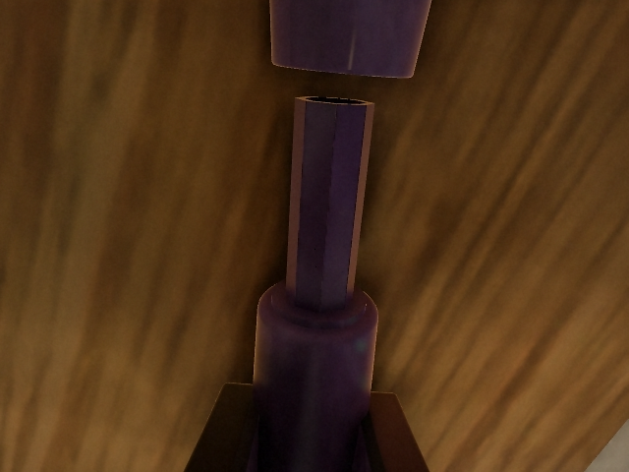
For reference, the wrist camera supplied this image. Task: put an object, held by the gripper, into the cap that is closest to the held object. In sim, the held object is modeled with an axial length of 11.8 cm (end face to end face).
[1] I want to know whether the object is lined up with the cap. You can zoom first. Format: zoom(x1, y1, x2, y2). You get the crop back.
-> zoom(150, 0, 540, 390)
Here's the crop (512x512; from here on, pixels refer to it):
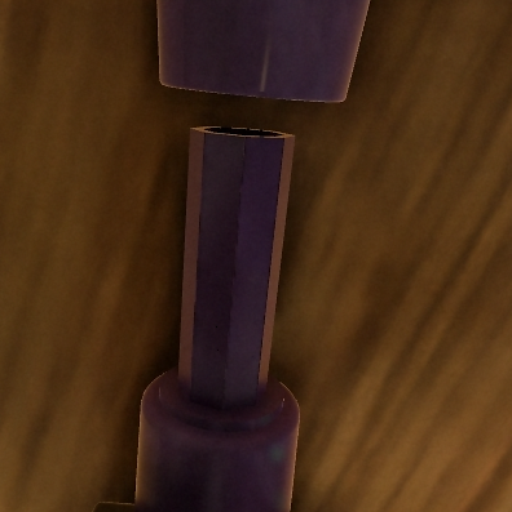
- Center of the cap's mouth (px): (252, 93)
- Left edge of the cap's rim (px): (168, 85)
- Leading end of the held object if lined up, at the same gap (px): (247, 134)
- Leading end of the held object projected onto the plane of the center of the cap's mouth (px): (246, 91)
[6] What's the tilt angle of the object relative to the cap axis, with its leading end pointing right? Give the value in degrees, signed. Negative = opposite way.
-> -1
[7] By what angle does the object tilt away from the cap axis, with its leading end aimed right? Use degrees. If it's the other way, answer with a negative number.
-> -1
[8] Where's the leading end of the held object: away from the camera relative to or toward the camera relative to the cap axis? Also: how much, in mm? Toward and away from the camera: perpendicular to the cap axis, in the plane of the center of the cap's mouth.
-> Hard to tell from this view: somewhere between 7.0 mm toward and 7.0 mm away. I'd look again from closer, or from another side.
